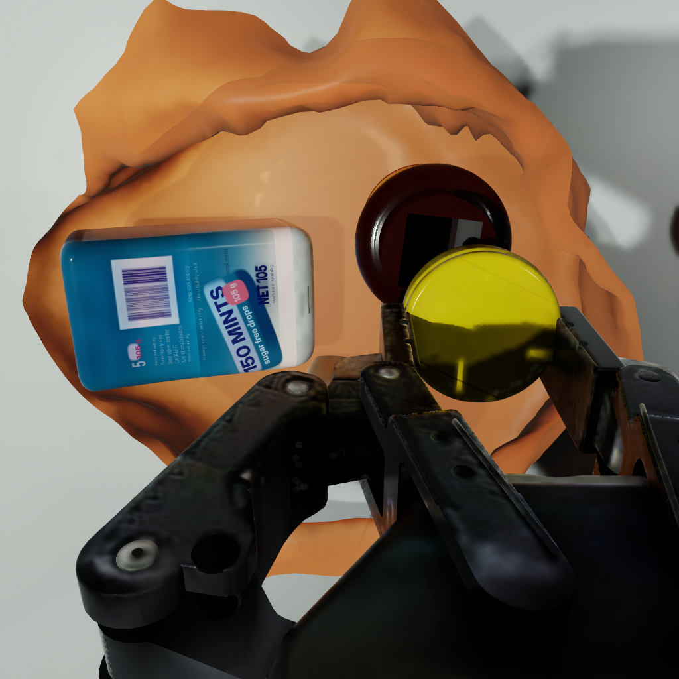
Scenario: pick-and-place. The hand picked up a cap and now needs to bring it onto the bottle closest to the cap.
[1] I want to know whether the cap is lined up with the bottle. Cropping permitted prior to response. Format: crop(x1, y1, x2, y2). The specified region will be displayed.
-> crop(279, 80, 679, 480)
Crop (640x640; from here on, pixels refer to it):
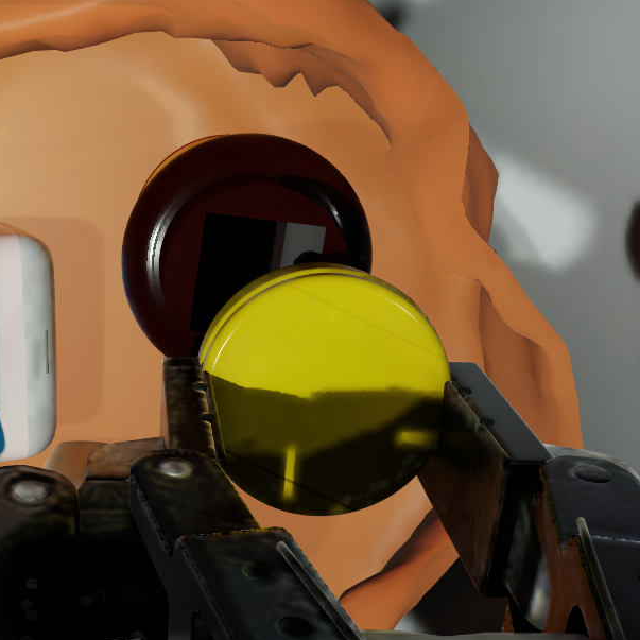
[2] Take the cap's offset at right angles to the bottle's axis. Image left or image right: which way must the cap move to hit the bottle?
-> Image left
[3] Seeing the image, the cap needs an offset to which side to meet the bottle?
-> The left
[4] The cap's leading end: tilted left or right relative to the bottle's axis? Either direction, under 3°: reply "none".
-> none
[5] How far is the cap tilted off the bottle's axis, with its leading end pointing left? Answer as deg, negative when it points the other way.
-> 0
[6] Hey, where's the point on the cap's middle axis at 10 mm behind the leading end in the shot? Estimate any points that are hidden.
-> (320, 393)
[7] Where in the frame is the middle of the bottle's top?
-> (256, 279)
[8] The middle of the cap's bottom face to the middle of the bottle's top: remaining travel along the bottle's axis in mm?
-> Unclear when looking along the axis: probably 1 to 20 mm. A side view would help.
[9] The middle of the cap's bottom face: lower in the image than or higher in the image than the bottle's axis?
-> lower
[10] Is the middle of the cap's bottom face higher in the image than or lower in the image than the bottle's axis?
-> lower
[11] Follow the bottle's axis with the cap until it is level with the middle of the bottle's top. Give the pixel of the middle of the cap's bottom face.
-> (305, 368)
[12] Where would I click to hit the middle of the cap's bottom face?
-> (312, 378)
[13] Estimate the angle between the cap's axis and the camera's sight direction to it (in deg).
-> 16
